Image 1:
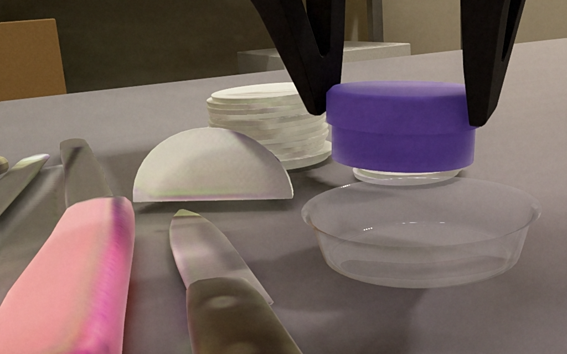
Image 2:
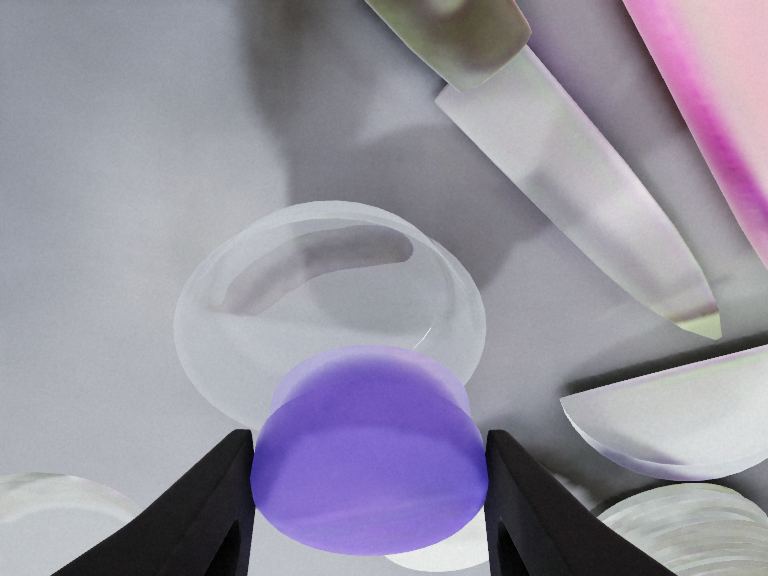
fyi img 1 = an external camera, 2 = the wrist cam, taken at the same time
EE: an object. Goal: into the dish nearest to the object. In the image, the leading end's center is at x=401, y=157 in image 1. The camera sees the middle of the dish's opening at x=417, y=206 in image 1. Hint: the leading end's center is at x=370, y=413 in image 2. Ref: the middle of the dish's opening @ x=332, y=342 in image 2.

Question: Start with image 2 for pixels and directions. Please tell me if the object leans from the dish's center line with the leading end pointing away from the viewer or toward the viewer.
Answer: toward

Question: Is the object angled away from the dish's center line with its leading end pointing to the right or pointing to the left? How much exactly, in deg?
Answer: right, 3.2°

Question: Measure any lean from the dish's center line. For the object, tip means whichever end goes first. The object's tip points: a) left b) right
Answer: b

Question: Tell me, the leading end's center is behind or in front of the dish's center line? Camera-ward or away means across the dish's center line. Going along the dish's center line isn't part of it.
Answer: behind

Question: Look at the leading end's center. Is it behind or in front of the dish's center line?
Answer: behind
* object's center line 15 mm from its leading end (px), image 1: x=403, y=101
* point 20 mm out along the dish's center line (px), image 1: x=415, y=130
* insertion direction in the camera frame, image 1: [0.07, 0.97, 0.24]
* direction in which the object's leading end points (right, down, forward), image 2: [0.00, -0.65, 0.76]
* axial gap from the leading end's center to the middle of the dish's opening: 10.8 mm
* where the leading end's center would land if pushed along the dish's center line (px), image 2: x=368, y=372
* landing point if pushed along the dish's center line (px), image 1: x=402, y=195
